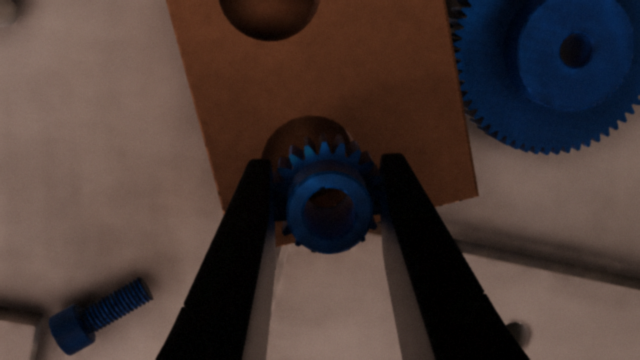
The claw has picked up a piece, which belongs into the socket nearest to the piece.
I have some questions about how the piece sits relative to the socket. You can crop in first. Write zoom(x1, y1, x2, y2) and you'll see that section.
zoom(190, 50, 440, 300)
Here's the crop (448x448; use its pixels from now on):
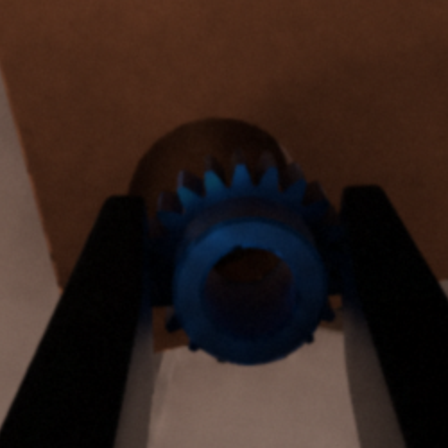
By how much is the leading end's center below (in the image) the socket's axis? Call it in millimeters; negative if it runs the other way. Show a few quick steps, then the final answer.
Leading end at [243, 243], socket at [216, 205]
Gap along the axis ≈ 31.8 mm
Pushed straight in, it lands at [214, 186]
Its miss has a component of 18.9 px toward the top of the picture
Scale that way ≈ 7.12 px/mm
Offset = 18.9 / 7.12 = 2.7 mm
=> -2.7
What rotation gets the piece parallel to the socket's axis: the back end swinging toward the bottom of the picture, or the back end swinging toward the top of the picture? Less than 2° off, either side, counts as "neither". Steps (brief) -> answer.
Leading end at [243, 243]
20 mm back along its center line: [249, 291]
If it were straight, that would be at [269, 293]
The difference has a component of 2.1 px toward the top of the picture
At about 9.75 px/mm, that's 2.1 / 9.75 = 0.2 mm
Its back end leans asin(0.2 / 20) = 1° that way, so its leading end points toward the bottom of the picture
=> neither
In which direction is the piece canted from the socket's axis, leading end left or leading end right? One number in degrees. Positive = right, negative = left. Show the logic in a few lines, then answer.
Leading end at [243, 243]
20 mm back along its center line: [249, 291]
If it were straight, that would be at [269, 293]
The difference has a component of 19.8 px left
At about 10.06 px/mm, that's 19.8 / 10.06 = 2.0 mm
Its back end leans asin(2.0 / 20) = 6° that way, so its leading end points right
=> 6
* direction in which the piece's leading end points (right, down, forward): [-0.02, -0.23, 0.97]
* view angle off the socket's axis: 14°
